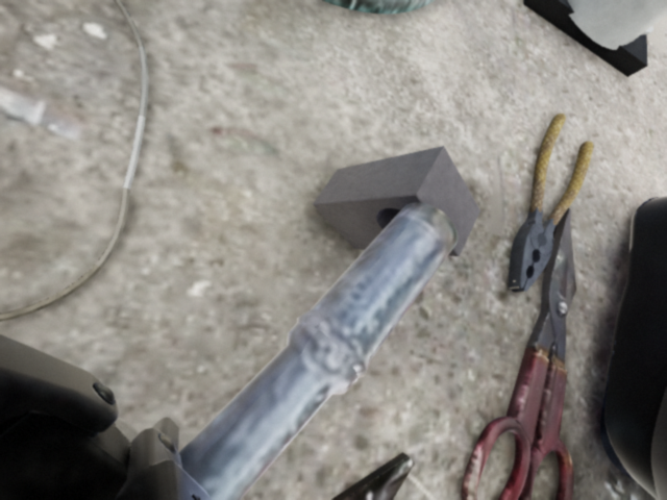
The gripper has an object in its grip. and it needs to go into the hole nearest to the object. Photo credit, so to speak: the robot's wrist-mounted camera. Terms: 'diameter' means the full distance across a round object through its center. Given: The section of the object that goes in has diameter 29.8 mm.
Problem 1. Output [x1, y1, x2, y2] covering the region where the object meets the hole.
[240, 120, 560, 440]
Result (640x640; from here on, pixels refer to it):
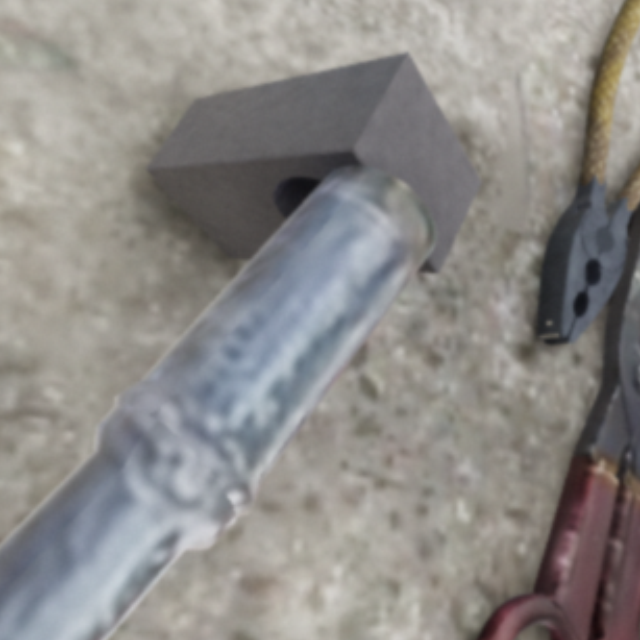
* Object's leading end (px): (375, 217)
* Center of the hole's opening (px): (326, 216)
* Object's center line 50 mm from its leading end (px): (251, 370)
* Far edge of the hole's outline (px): (314, 240)
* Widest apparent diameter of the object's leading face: 129 px
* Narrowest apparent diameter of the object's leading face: 83 px
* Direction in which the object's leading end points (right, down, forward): [0.62, -0.65, 0.44]
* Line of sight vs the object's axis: 51°
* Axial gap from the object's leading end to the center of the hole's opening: 3.8 mm
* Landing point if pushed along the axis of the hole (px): (381, 204)
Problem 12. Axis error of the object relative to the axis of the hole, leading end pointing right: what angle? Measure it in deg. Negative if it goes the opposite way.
+9
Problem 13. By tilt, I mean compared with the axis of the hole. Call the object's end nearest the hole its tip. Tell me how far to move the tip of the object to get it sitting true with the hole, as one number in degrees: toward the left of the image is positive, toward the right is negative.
9°
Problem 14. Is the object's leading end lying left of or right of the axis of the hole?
Right
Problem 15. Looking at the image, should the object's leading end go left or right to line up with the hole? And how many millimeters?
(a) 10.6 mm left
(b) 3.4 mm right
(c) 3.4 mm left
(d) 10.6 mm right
a
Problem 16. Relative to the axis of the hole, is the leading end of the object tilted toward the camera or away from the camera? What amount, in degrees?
Away, 8°
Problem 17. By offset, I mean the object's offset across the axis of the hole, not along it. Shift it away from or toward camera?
Away
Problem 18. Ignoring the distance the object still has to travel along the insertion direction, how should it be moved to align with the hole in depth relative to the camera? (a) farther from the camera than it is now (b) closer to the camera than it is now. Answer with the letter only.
a
